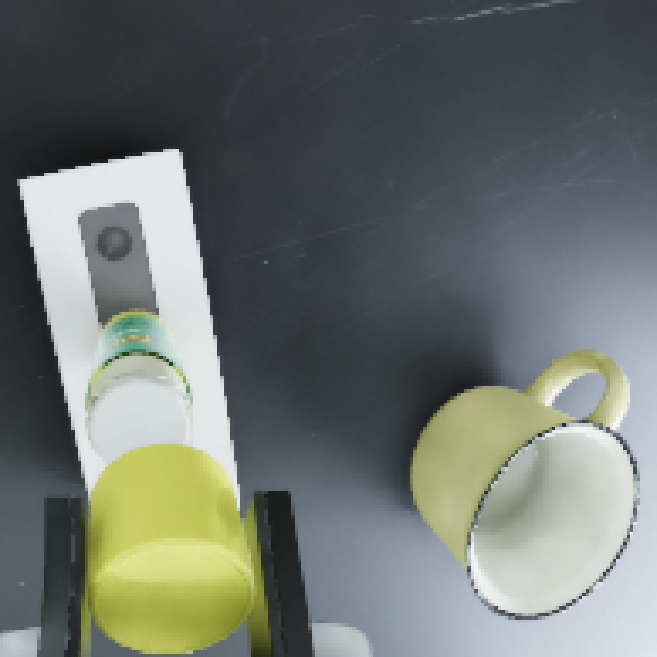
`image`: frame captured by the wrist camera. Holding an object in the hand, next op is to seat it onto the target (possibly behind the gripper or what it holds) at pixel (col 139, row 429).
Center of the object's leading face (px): (162, 502)
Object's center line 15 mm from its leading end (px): (167, 550)
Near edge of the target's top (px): (135, 379)
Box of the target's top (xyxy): [88, 379, 190, 477]
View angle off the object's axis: 38°
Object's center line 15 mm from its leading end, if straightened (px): (166, 534)
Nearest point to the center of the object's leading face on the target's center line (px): (141, 468)
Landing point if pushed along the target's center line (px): (158, 458)
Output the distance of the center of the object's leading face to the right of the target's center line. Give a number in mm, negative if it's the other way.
3.9
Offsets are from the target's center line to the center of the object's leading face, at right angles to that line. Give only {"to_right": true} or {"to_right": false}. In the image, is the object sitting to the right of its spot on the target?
{"to_right": true}
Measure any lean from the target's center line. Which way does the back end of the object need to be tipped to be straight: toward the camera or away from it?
The back end needs to be tipped toward the camera.
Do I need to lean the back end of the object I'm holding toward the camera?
Yes.
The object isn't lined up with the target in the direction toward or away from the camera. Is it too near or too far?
Too far
